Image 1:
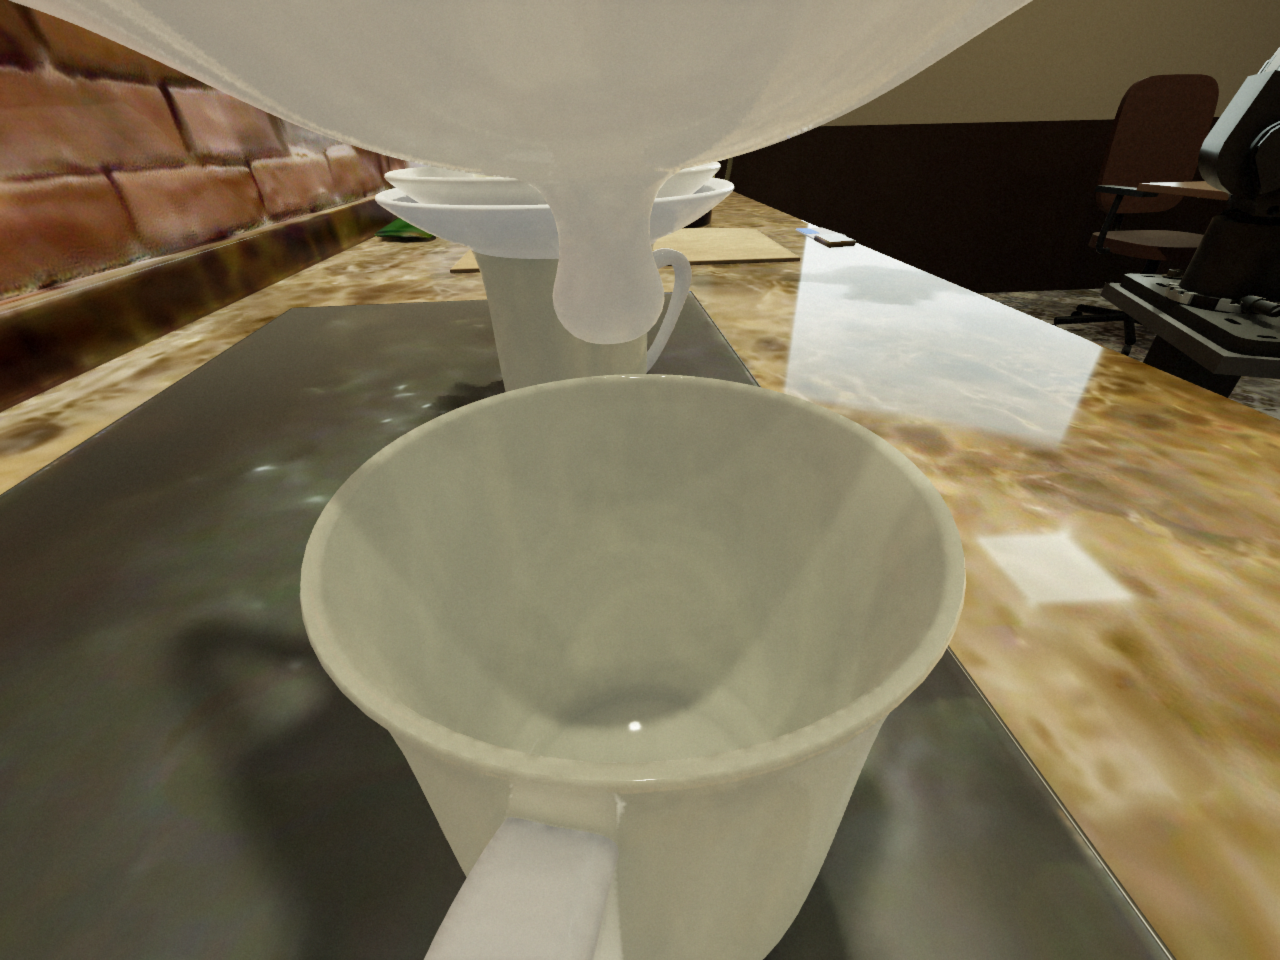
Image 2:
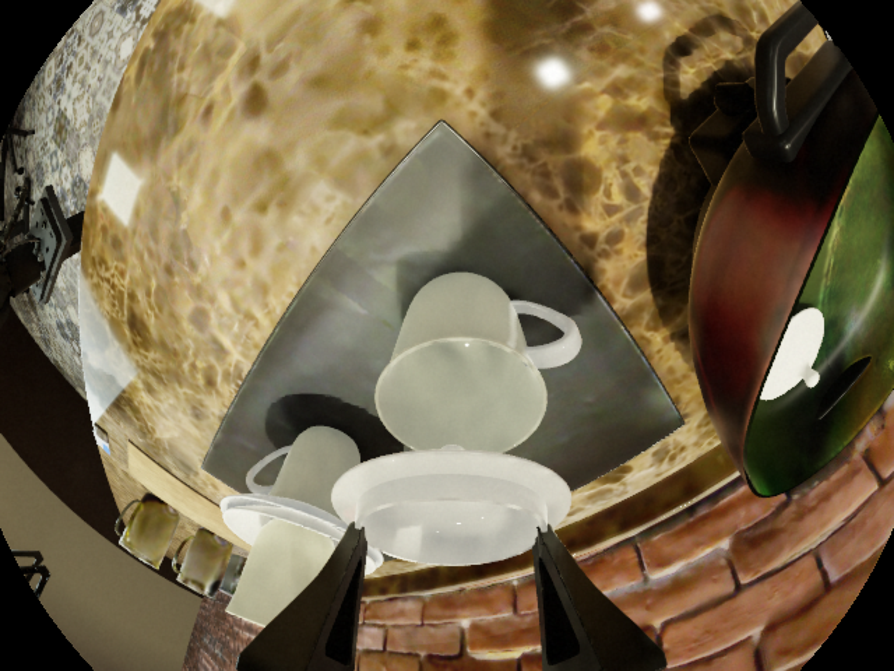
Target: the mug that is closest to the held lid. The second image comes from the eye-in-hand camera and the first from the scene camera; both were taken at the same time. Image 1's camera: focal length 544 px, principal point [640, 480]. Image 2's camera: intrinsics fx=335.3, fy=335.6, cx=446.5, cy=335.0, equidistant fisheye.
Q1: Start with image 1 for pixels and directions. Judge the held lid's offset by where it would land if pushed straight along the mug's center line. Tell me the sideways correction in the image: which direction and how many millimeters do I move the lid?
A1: Right, 2.1 mm
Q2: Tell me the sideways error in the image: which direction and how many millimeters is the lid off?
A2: Left, 2.1 mm
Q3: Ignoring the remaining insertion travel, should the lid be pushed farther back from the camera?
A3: No.
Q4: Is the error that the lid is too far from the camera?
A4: Yes
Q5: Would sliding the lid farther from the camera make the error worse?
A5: Yes
